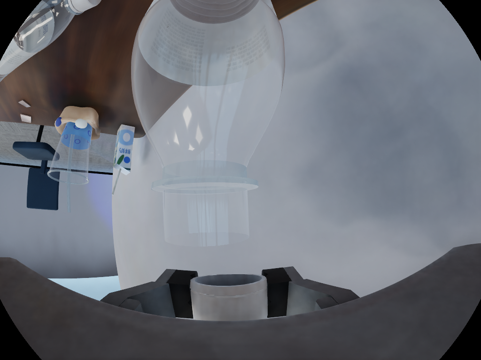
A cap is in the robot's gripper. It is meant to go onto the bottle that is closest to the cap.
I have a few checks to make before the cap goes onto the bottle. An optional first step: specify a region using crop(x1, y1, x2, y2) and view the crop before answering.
crop(90, 140, 290, 340)
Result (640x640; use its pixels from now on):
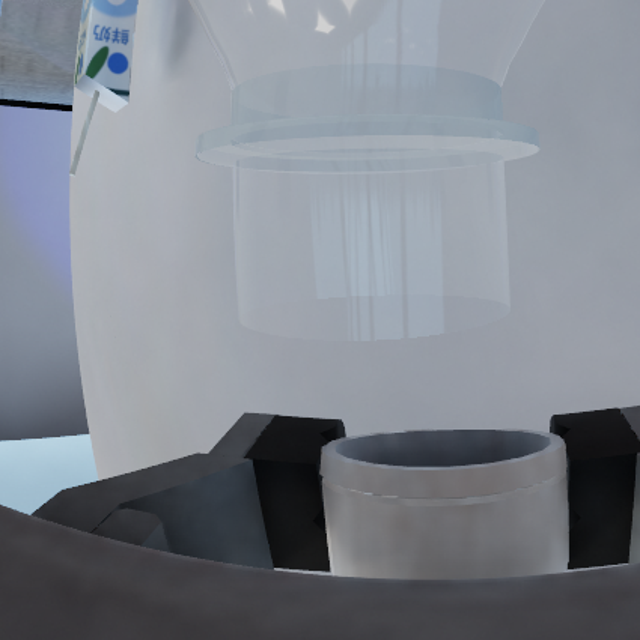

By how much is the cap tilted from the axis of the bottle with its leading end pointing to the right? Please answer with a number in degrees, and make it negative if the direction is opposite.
2

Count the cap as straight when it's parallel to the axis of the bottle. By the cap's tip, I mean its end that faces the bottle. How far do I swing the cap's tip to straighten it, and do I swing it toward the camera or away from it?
12°, toward the camera

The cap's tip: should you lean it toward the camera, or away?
toward

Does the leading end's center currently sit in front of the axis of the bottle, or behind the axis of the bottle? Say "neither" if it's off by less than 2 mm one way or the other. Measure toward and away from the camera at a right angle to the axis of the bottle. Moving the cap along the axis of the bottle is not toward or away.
Behind

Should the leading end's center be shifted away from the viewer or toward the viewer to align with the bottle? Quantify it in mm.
Toward, 16 mm

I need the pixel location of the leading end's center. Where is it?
(443, 445)

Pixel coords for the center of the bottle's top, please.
(368, 163)

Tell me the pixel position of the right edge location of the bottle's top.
(534, 158)

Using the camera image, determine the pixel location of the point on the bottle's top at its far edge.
(375, 175)

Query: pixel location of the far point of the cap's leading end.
(436, 428)

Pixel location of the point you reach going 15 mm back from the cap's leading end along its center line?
(448, 551)

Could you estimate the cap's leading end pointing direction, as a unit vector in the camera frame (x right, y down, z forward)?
[-0.05, -0.94, 0.35]

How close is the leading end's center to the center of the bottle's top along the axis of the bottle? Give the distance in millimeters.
35 mm

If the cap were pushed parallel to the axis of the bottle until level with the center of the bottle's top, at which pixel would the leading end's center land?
(428, 173)
